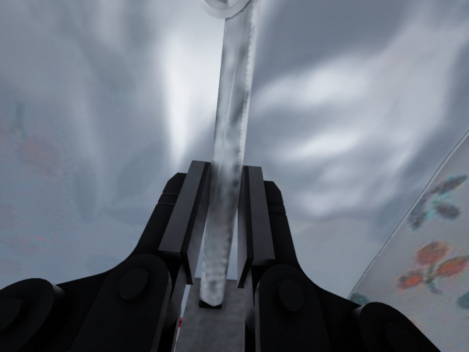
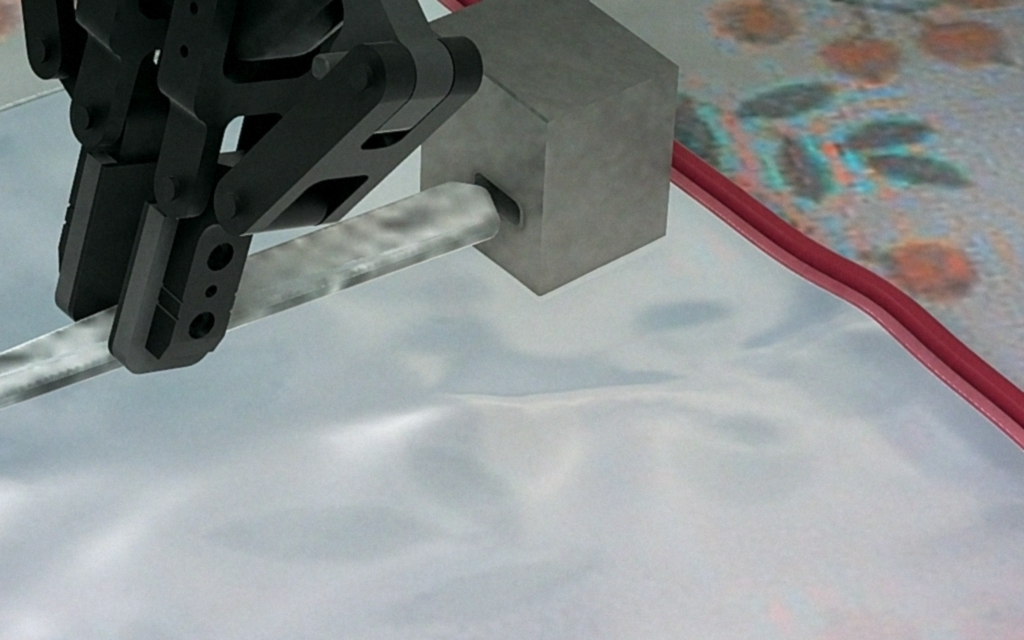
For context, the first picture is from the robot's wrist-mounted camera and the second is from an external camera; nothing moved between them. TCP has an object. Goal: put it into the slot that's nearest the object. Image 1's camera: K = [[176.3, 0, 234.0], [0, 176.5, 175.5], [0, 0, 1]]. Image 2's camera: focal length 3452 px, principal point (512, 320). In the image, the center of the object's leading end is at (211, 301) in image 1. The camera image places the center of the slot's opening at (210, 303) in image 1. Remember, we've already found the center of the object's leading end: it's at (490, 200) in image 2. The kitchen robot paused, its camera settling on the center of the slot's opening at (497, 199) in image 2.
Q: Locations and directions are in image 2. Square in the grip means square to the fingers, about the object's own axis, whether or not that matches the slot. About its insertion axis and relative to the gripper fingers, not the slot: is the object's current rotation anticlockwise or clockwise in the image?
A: clockwise
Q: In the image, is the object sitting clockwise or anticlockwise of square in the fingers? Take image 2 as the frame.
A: clockwise
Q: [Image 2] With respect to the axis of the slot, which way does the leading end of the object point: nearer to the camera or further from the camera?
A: Further
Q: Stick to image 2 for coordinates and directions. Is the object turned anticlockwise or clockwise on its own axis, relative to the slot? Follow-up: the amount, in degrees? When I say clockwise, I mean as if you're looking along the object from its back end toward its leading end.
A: 15° clockwise
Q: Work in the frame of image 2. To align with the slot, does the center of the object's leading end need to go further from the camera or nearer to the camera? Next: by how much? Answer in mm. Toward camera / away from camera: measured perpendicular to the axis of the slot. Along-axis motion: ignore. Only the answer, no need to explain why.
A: 0.3 mm nearer
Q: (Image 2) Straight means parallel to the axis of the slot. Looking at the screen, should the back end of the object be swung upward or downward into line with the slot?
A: downward
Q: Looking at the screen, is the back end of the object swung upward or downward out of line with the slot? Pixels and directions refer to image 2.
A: upward
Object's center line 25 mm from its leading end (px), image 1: (213, 279)
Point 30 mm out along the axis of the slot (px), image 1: (214, 273)
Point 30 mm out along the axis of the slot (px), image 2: (387, 246)
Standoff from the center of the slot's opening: 1.6 mm
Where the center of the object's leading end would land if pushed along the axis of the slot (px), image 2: (496, 198)
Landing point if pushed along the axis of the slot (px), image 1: (211, 303)
